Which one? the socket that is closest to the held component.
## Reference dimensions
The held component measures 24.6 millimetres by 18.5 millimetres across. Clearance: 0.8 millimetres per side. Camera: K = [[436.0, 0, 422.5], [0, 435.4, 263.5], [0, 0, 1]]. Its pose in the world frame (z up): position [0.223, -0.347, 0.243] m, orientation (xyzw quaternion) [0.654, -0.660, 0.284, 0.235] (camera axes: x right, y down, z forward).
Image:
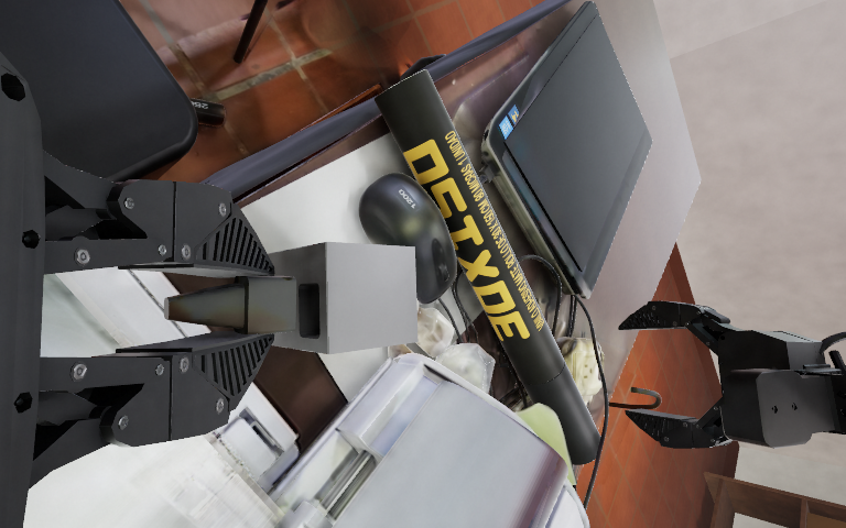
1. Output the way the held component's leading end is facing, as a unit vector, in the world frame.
[0.00, -1.00, 0.03]
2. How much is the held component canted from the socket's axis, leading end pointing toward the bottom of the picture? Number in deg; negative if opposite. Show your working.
Leading end at (287, 303)
30 mm back along its center line: (218, 306)
If it were straight, that would be at (219, 306)
The difference has a component of 0.0 px toward the bottom of the picture
At about 2.42 px/mm, that's 0.0 / 2.42 = 0.0 mm
Its tail end leans asin(0.0 / 30) = 0° that way
Answer: 0
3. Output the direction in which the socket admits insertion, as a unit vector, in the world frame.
[0.00, -1.00, 0.00]
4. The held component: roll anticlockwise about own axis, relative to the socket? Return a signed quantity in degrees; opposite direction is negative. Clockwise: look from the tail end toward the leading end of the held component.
-5
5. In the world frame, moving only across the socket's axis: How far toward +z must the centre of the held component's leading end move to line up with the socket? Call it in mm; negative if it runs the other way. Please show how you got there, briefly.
Move toward the bottom of the picture ≈ 4.0 mm, along [-1.00, 0.00, 0.03]
Move further from the camera ≈ 0.3 mm, along [-0.03, 0.00, -1.00]
z: 4.0 × 0.03 + 0.3 × -1.0 = -0.2 mm
Answer: -0.2
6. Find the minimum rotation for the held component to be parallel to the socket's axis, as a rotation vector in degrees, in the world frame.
[2, 0, 0]
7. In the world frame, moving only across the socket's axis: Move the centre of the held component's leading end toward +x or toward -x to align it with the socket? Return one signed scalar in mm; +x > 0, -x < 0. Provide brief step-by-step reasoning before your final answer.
Move toward the bottom of the picture ≈ 4.0 mm, along [-1.00, 0.00, 0.03]
Move further from the camera ≈ 0.3 mm, along [-0.03, 0.00, -1.00]
x: 4.0 × -1.0 + 0.3 × -0.03 = -4.0 mm
Answer: -4.0
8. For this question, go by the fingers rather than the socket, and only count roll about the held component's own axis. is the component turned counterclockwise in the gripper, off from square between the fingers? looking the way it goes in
no
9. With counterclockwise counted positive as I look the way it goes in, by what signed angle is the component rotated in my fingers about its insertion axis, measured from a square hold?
-5°
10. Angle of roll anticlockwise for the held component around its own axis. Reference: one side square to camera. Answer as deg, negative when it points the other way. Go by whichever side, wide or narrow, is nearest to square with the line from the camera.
-6
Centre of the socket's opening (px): (308, 310)
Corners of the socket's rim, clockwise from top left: (298, 283), (319, 282), (320, 339), (299, 337)
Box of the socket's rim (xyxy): [298, 282, 320, 339]
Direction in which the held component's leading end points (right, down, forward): [0.75, 0.01, 0.66]
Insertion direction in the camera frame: [0.73, 0.02, 0.68]
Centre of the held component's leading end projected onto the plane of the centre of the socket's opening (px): (308, 302)
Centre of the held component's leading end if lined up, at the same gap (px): (287, 311)
